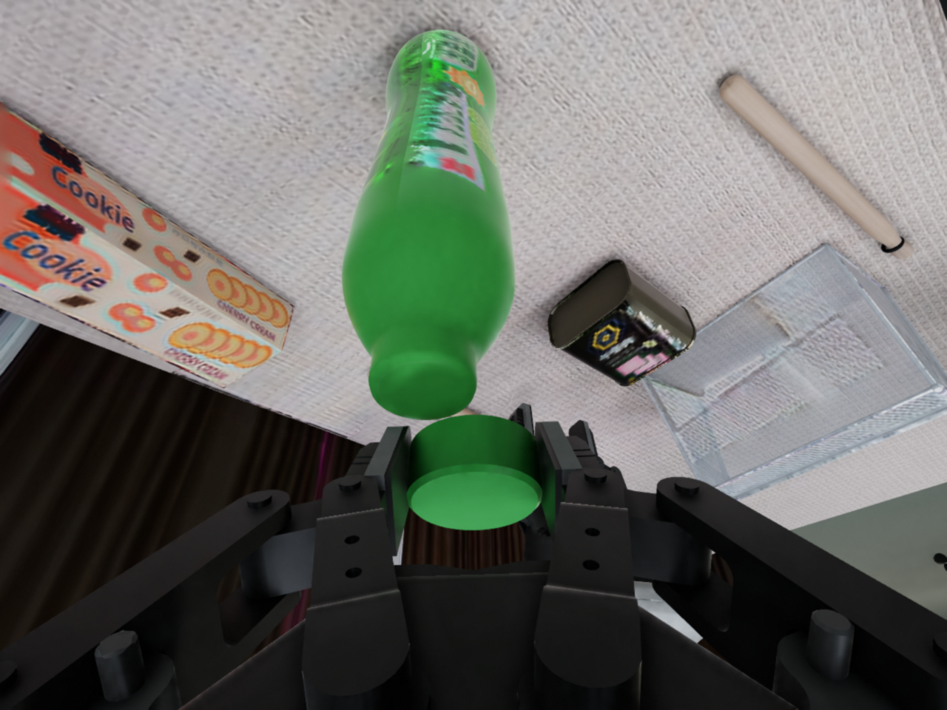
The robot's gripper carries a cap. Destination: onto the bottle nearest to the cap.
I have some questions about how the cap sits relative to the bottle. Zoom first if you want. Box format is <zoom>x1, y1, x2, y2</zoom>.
<zoom>280, 270, 600, 590</zoom>
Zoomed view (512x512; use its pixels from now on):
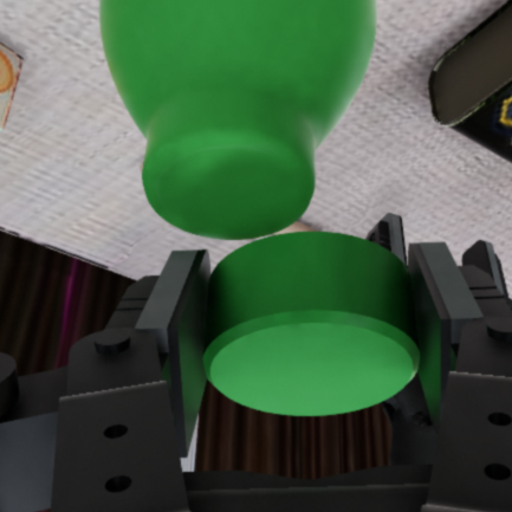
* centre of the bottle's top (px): (228, 193)
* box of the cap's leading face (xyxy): [208, 231, 410, 340]
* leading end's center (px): (309, 290)

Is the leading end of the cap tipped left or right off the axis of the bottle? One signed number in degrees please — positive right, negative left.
0

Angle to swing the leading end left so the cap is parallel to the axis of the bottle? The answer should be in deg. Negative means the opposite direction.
0

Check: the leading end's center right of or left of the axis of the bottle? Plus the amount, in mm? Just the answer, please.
right, 16.4 mm
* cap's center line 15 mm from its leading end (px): (311, 361)

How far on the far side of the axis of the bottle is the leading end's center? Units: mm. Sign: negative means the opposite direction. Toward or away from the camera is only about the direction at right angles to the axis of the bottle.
13.6

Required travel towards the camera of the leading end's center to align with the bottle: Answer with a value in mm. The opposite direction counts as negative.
13.6
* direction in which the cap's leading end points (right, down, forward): [-0.02, -0.74, 0.68]

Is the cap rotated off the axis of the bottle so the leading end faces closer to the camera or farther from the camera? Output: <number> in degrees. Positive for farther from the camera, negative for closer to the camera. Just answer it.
1
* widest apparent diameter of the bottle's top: 171 px
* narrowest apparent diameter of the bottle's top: 103 px
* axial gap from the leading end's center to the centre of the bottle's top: 13.3 mm
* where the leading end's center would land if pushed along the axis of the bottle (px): (309, 234)
